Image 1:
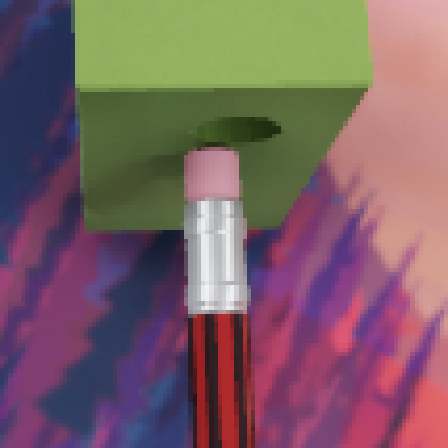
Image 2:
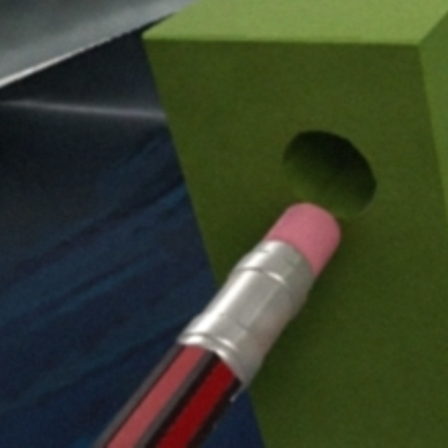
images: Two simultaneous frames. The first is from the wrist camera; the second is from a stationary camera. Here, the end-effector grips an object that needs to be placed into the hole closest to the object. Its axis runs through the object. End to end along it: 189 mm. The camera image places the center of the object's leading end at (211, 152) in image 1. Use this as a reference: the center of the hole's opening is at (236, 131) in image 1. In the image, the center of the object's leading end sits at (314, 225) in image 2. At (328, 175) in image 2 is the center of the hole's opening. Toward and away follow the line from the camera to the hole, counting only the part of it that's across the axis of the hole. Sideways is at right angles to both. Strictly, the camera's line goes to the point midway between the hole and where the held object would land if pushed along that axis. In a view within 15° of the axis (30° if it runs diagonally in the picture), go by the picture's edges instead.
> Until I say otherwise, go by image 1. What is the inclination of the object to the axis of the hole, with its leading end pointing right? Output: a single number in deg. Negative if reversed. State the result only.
0

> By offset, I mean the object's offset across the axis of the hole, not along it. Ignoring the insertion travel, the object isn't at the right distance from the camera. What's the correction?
Bring it closer to the camera.

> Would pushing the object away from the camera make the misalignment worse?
Yes

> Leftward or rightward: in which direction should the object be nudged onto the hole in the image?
Rightward

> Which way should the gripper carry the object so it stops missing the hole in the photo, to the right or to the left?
It should carry it to the right.

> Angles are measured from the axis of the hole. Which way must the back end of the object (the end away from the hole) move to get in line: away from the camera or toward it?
Toward it

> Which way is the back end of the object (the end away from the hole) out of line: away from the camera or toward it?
Away from the camera
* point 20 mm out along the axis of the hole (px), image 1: (244, 283)
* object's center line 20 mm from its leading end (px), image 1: (217, 299)
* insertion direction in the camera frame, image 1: [-0.04, -0.97, 0.25]
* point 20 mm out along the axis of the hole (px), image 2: (226, 293)
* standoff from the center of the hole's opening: 0.9 mm
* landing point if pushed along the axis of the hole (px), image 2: (318, 220)
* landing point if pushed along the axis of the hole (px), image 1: (210, 146)

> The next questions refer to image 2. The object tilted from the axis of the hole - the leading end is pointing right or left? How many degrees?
left, 2 degrees

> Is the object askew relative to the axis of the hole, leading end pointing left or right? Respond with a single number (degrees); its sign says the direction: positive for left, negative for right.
+2
